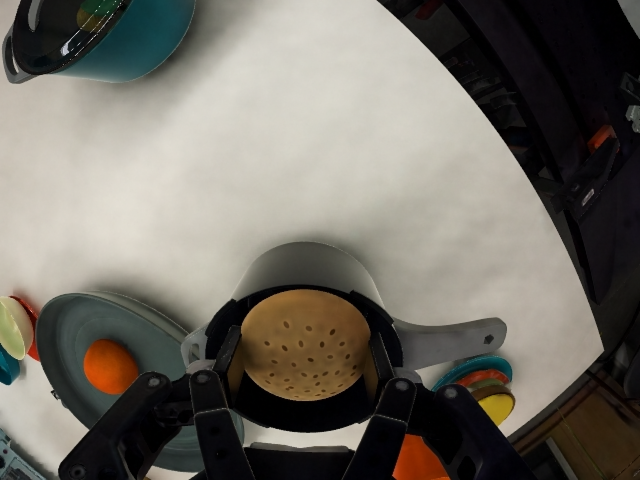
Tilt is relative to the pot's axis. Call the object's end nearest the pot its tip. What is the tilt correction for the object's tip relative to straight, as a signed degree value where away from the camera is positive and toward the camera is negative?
+5°
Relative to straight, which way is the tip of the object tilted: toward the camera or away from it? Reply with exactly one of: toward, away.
toward
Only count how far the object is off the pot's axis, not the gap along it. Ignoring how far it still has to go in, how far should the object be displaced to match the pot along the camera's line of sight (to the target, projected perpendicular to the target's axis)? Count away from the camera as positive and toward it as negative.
+24.6 mm
